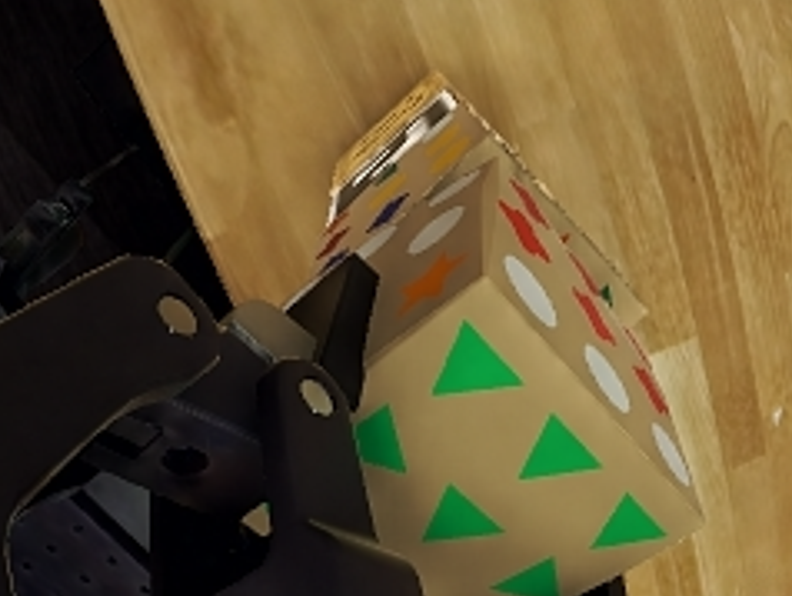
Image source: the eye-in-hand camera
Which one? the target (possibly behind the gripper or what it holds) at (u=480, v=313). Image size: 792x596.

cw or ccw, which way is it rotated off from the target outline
cw

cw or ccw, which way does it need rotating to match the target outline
ccw

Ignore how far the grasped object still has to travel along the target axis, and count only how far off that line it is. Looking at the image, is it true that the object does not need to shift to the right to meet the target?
No

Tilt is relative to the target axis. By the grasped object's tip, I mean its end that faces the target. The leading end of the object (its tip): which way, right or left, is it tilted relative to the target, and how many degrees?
Right, 8.3°

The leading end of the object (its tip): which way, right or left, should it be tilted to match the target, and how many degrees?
Left, 8.3°

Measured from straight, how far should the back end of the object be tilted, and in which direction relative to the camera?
4.4°, toward the camera

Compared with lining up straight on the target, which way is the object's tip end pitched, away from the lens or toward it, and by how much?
Toward the lens, 4.4°
